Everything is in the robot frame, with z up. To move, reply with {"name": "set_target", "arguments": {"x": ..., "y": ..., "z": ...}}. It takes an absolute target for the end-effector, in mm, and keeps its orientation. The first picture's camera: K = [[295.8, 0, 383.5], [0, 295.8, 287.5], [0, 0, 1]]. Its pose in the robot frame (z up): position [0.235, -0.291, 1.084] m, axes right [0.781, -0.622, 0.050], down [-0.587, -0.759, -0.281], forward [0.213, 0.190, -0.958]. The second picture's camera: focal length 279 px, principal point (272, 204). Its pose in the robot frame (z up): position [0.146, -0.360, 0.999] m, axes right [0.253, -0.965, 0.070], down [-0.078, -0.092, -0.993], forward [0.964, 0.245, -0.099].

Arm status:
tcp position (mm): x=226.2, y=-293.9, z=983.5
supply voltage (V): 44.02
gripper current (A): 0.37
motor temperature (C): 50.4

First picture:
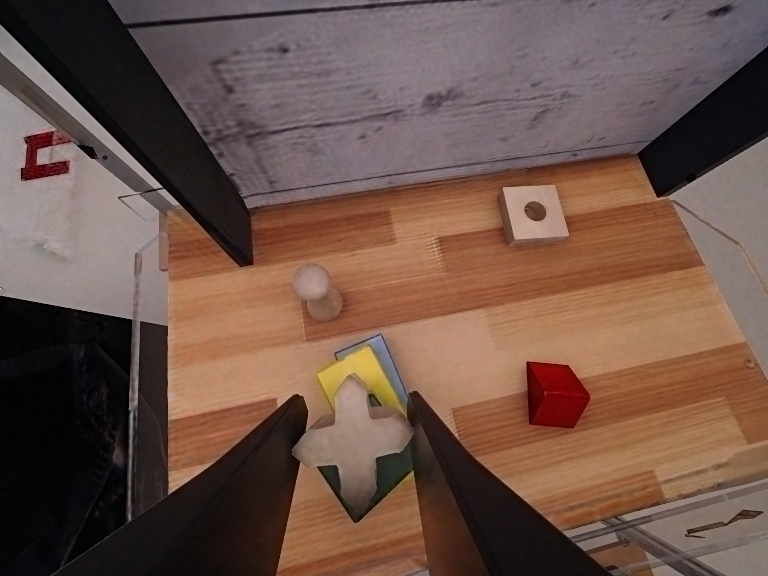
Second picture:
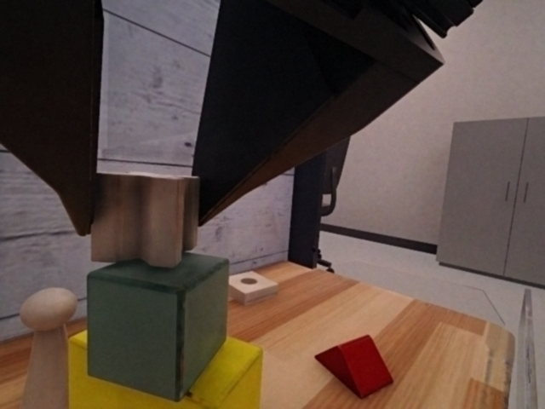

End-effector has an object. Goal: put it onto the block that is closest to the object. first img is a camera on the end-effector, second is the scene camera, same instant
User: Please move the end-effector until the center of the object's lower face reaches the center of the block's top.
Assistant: {"name": "set_target", "arguments": {"x": 221.6, "y": -303.3, "z": 982.6}}
